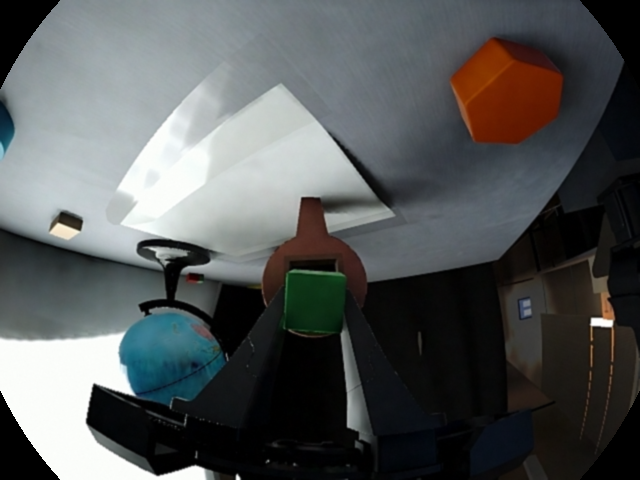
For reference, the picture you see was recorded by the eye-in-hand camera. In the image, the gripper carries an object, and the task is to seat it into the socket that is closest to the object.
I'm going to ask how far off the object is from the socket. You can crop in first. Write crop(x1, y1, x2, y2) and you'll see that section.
crop(250, 250, 380, 380)
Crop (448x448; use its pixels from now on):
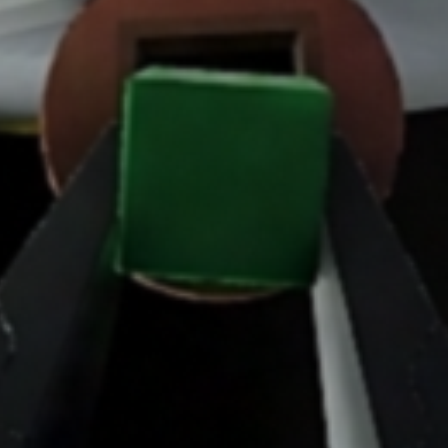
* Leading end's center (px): (226, 154)
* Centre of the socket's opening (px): (222, 116)
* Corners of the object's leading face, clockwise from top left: (148, 66), (315, 77), (302, 239), (138, 227)
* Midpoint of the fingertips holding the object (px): (234, 138)
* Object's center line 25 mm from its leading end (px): (223, 183)
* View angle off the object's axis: 9°
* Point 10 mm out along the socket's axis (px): (221, 107)
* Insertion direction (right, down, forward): [-0.01, 0.30, 0.95]
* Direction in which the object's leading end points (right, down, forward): [0.00, 0.07, 1.00]
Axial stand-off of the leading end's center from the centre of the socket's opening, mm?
Can't tell exactly when looking along the axis: roughly 0 to 13 mm. A look from the side would settle it.
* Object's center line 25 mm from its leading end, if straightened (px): (225, 138)
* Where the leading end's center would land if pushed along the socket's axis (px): (226, 158)
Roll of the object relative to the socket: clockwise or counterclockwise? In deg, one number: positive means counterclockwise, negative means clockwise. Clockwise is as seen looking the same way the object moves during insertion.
-7
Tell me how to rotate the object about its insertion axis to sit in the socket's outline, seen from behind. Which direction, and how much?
Counterclockwise, 7 degrees
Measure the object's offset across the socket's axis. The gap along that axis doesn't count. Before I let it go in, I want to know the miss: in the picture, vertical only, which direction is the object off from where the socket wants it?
Down
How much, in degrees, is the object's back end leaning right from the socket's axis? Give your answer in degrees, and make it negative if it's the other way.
-1
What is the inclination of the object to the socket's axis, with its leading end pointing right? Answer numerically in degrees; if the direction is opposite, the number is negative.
1
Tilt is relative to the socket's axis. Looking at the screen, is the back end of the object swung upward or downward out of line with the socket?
downward
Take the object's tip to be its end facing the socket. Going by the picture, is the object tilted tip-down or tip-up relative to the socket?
tip-up
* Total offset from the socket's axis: 7.3 mm
